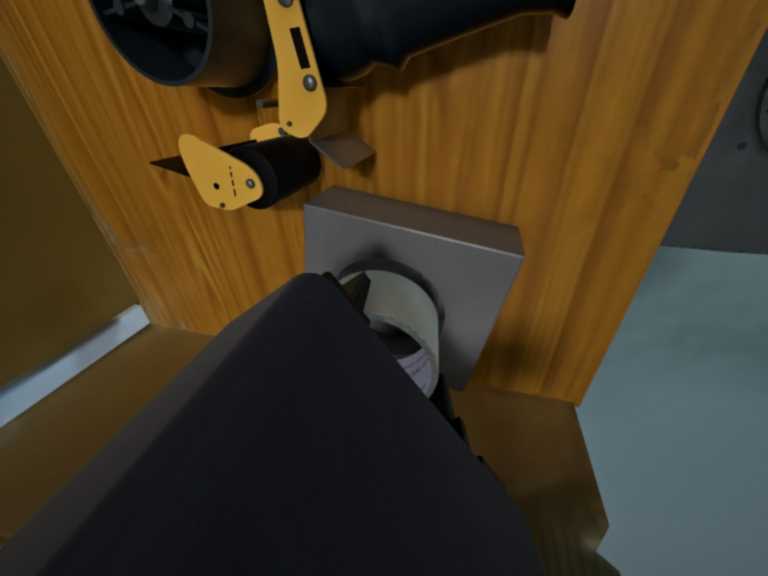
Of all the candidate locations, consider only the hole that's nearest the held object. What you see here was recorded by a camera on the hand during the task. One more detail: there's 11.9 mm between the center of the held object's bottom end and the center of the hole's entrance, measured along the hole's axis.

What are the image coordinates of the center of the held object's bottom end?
[379, 321]
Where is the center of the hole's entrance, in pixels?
[384, 311]
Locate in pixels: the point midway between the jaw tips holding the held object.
[397, 334]
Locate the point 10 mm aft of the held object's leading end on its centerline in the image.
[377, 330]
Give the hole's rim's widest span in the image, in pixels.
119 px
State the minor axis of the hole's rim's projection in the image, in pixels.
91 px
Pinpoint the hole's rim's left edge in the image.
[331, 287]
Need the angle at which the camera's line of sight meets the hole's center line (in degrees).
40.2°
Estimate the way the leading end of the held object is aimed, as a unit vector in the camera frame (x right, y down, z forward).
[0.15, -0.50, 0.85]
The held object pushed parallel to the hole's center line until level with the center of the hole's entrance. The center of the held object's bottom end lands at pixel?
[383, 311]
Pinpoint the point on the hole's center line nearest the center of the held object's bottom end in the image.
[380, 321]
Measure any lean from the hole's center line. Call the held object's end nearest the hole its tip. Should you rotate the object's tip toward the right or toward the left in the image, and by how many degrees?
Toward the right, 5.6°
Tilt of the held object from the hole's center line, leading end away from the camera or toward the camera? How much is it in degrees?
Away, 4.8°
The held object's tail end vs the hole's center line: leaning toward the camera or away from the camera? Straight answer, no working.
Toward
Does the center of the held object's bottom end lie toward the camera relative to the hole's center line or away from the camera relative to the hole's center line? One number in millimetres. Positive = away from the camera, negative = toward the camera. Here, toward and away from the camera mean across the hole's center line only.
0.8
